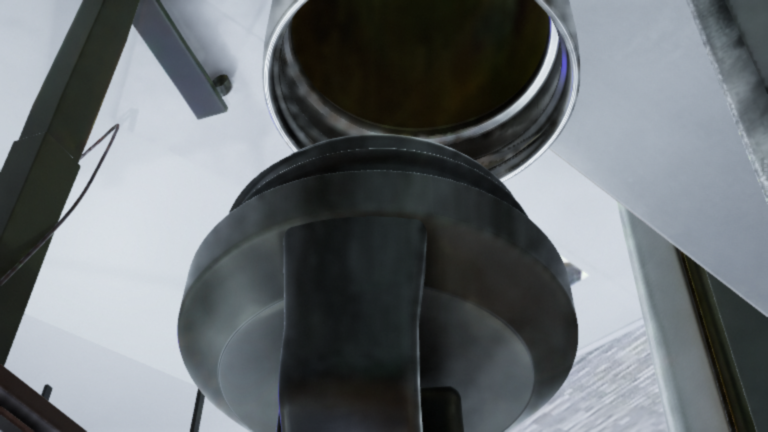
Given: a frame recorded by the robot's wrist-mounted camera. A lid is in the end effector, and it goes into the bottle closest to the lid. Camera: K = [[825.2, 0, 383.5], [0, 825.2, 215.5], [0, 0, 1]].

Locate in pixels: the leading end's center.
(379, 244)
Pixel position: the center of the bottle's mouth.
(419, 93)
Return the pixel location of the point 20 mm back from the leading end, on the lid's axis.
(377, 317)
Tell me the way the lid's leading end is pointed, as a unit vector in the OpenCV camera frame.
[0.02, -0.69, 0.72]
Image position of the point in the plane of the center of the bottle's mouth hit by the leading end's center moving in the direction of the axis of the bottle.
(383, 128)
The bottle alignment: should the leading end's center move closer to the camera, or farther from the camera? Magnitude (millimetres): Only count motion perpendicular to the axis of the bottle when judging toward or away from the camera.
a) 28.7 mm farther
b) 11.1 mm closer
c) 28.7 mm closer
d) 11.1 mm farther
b
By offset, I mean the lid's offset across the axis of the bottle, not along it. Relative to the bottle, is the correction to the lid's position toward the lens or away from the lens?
Toward the lens
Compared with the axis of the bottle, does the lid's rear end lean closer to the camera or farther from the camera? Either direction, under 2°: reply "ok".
closer
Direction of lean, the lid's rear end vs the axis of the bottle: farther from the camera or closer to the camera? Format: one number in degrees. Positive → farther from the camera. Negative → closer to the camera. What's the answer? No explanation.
-4
